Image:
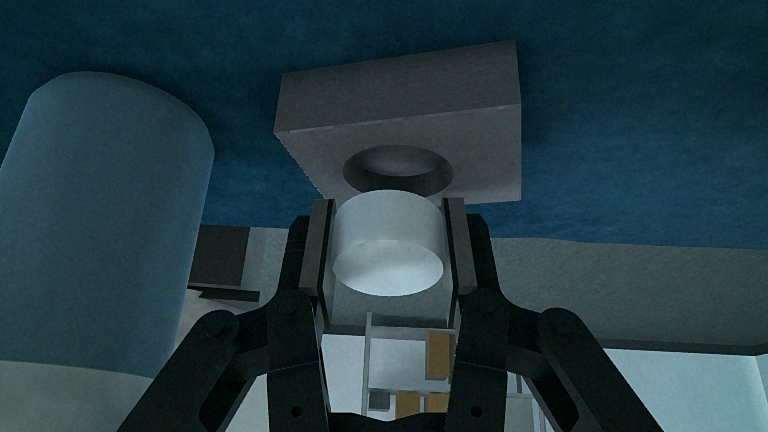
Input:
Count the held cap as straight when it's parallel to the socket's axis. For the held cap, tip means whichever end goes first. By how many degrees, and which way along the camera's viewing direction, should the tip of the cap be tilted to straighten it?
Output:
11.9° toward the camera
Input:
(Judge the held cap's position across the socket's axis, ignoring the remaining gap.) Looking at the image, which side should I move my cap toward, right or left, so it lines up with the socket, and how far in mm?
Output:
Right, 2.4 mm
